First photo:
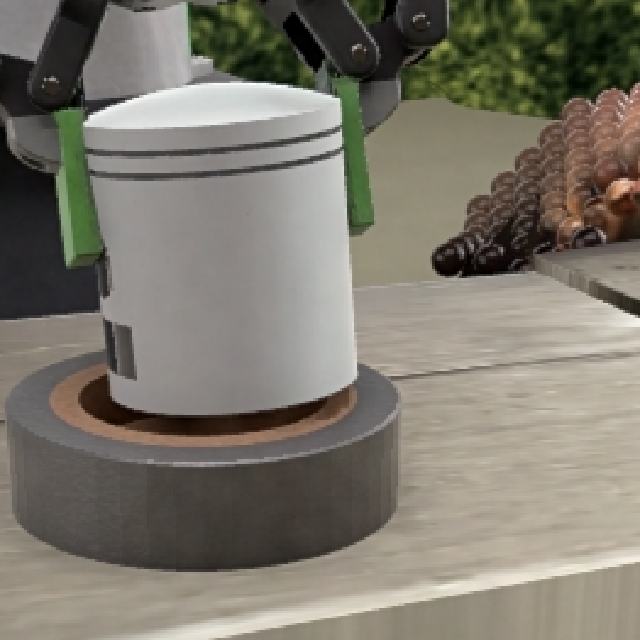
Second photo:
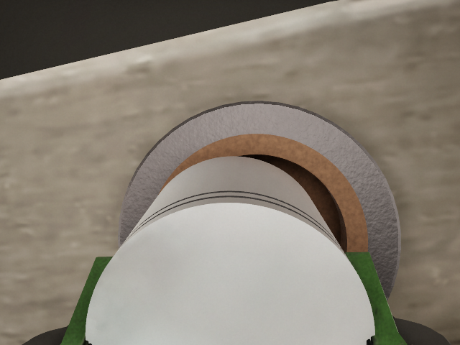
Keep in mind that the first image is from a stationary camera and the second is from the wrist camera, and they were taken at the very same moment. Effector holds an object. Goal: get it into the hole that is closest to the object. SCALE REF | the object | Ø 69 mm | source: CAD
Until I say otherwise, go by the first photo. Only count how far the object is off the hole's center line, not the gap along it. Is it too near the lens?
No
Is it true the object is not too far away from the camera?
No
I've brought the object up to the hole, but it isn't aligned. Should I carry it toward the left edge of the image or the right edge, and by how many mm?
The left edge, 8.5 mm
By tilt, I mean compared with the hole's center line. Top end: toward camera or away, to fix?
toward
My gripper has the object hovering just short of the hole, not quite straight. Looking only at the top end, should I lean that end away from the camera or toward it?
Toward the camera.
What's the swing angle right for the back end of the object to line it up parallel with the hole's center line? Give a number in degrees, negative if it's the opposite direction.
4.4
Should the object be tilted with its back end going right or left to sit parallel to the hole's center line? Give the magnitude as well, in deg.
Right, 4.4°
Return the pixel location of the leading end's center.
(234, 381)
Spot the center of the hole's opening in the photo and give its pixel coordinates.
(203, 394)
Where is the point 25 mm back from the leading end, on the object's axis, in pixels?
(226, 292)
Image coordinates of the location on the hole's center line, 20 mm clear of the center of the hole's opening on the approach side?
(202, 325)
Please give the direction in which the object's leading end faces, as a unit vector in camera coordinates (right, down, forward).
[0.08, 0.93, 0.36]
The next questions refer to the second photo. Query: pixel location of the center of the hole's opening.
(256, 243)
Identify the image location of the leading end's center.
(233, 244)
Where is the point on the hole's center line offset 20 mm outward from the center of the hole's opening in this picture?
(254, 257)
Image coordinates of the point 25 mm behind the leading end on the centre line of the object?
(232, 268)
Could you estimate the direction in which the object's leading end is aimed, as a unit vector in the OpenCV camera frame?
[0.02, -0.18, 0.98]
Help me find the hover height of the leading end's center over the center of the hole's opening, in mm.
3.5 mm
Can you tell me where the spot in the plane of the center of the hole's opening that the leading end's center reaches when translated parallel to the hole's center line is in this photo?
(234, 242)
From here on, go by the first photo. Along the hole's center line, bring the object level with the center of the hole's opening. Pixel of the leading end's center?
(234, 393)
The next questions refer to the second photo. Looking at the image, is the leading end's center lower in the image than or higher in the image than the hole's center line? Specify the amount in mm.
Higher, 0.3 mm
